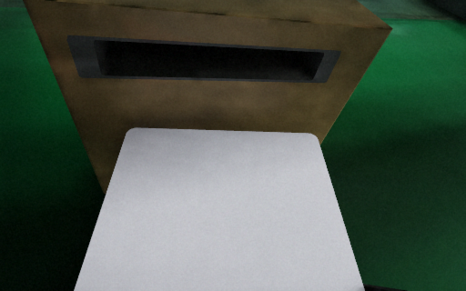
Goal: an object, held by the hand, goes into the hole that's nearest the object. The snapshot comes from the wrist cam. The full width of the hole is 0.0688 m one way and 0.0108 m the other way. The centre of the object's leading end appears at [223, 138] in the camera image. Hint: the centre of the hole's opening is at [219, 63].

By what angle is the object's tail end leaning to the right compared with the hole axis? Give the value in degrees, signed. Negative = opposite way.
-10
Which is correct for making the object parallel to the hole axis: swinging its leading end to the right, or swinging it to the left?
Left
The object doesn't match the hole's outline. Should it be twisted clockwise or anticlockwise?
clockwise
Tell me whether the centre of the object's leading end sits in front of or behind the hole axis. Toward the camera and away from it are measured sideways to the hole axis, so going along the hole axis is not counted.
Behind
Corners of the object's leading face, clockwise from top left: [129, 126], [315, 132], [307, 148], [135, 143]
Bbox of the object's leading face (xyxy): [129, 126, 315, 148]
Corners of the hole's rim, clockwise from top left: [92, 39], [325, 52], [312, 80], [101, 75]
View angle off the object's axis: 49°
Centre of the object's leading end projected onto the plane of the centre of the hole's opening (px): [220, 124]
